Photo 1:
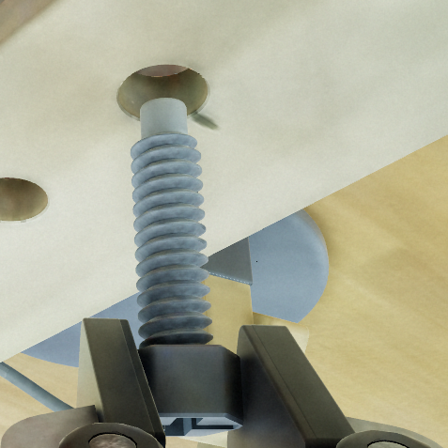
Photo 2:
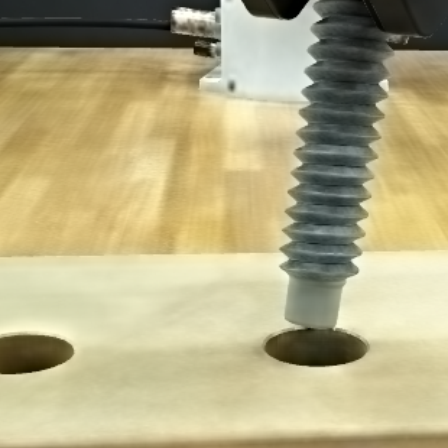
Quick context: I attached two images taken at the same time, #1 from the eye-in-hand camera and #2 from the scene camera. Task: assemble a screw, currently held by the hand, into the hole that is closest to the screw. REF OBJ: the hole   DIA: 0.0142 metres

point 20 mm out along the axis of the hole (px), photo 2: (317, 199)
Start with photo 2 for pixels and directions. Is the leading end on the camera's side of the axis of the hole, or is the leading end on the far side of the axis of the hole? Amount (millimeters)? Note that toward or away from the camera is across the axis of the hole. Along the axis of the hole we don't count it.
camera's side, 1.5 mm
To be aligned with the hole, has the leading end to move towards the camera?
no
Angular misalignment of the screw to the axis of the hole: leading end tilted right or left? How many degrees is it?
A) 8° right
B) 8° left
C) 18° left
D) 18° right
B
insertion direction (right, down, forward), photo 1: [0.03, -0.84, 0.54]
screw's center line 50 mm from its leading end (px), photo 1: (180, 418)
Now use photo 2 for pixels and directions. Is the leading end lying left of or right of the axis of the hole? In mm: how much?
left, 0.9 mm
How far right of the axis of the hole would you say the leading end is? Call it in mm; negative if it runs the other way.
-0.9
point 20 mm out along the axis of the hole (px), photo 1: (169, 195)
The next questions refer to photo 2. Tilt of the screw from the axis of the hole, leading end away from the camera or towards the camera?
towards
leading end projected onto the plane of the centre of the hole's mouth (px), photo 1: (161, 88)
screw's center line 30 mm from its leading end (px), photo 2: (345, 87)
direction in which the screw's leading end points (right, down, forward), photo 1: [-0.01, -0.95, 0.32]
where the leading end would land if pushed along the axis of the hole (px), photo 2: (309, 349)
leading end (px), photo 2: (309, 324)
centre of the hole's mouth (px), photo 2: (315, 345)
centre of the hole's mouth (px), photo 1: (163, 95)
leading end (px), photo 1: (162, 106)
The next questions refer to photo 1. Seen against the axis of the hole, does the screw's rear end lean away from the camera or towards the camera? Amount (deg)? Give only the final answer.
away, 14°
